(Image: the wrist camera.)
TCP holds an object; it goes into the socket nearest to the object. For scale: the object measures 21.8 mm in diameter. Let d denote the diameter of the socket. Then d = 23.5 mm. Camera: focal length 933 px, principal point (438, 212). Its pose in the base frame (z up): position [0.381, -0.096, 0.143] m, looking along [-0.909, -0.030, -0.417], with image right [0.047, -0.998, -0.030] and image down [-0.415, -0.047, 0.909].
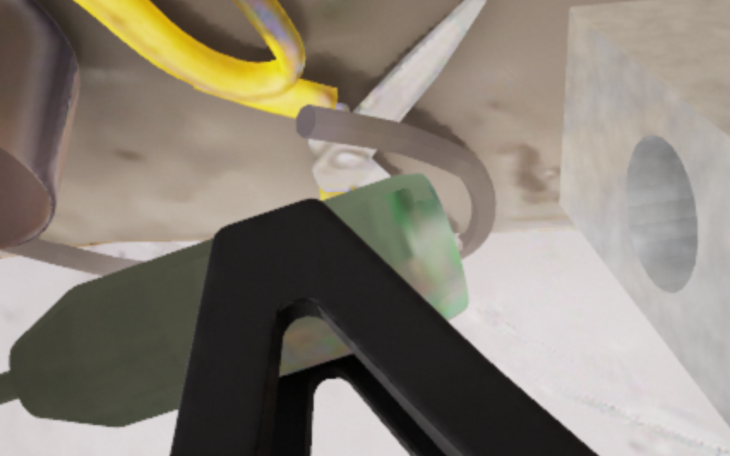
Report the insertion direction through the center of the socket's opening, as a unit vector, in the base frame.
[-0.08, -0.97, -0.23]
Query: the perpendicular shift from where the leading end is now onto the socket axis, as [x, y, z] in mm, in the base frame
[-0.6, 0.0, 0.4]
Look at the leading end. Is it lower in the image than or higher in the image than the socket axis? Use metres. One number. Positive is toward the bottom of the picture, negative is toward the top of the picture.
-0.0005
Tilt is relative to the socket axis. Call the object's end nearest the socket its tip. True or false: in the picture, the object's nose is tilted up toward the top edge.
True
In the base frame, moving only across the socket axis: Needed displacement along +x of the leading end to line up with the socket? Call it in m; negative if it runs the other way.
-0.0006
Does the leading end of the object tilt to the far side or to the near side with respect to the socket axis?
Near side
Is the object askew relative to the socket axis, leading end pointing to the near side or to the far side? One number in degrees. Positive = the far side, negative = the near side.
-4
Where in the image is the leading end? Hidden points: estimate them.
(445, 240)
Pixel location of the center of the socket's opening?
(659, 214)
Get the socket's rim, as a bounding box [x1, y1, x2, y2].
[625, 134, 698, 293]
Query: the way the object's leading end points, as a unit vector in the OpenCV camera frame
[0.94, -0.31, 0.13]
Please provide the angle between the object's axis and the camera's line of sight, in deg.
83°
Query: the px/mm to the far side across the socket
2.9
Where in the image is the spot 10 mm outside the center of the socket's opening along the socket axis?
(596, 223)
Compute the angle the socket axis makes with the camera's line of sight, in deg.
65°
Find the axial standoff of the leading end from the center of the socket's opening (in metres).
0.0327 m
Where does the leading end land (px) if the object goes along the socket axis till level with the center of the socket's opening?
(659, 210)
